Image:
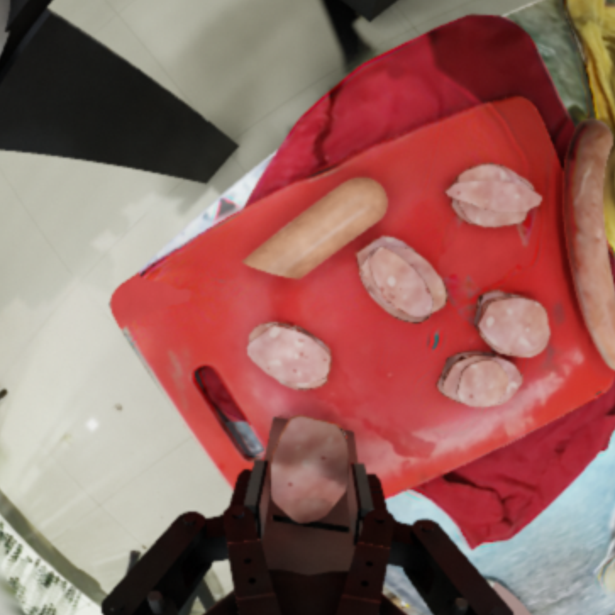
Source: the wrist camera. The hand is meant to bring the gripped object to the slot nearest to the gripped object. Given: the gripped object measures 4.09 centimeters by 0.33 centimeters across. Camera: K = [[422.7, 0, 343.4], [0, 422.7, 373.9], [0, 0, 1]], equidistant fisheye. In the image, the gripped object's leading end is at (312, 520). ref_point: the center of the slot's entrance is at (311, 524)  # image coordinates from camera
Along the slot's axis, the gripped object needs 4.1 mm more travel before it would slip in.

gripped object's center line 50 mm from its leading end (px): (308, 440)
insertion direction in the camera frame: [-0.23, 0.91, 0.35]
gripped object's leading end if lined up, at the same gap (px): (312, 518)
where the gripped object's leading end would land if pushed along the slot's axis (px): (310, 526)
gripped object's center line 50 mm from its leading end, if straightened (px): (332, 442)

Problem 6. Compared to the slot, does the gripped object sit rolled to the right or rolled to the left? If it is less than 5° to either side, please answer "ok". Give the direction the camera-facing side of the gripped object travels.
right

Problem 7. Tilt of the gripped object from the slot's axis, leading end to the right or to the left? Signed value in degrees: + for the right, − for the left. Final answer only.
13

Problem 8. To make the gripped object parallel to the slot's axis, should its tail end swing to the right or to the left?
right

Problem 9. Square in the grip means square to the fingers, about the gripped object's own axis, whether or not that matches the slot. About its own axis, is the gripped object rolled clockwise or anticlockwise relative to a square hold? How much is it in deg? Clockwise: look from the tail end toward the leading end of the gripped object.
anticlockwise, 19°

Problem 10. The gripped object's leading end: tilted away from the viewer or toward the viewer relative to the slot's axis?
away

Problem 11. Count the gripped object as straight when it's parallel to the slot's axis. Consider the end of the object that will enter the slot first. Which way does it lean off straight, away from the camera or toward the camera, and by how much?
Away from the camera, 3°
